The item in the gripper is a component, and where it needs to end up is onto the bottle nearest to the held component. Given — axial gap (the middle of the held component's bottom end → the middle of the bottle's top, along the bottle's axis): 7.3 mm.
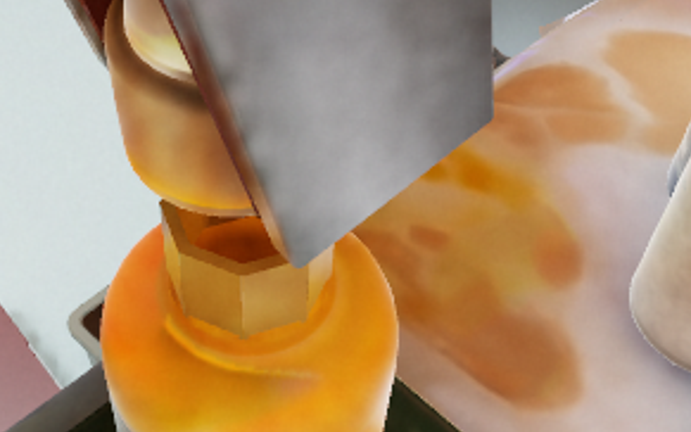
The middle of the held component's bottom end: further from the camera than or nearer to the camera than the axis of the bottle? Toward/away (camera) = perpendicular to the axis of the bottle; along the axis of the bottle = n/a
further
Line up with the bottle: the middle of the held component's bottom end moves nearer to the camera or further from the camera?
nearer
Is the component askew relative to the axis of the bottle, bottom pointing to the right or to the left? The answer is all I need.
right
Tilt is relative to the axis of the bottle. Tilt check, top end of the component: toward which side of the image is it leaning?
Left
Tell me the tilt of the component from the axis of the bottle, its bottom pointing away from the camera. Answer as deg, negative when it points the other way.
3
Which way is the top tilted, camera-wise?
Toward the camera.
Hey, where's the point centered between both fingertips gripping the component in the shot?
x=277, y=79
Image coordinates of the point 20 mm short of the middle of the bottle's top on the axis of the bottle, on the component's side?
x=245, y=52
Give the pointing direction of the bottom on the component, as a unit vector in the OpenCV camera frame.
[0.10, 0.60, 0.80]
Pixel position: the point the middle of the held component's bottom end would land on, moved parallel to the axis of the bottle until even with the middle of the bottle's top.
x=240, y=177
